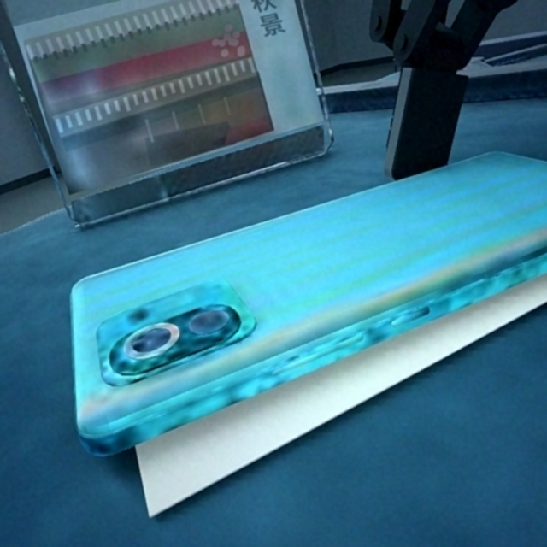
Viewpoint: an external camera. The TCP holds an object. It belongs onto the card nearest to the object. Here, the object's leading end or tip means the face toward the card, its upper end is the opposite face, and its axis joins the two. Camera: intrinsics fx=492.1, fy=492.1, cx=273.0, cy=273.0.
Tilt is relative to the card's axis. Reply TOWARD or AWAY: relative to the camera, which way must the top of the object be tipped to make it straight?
AWAY
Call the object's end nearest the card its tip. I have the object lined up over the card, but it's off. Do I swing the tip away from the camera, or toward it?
Toward the camera.
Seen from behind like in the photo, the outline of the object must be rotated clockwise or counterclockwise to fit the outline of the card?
counterclockwise
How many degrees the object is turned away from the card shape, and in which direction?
2° clockwise
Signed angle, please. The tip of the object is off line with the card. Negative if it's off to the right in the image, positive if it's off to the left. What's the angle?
3°
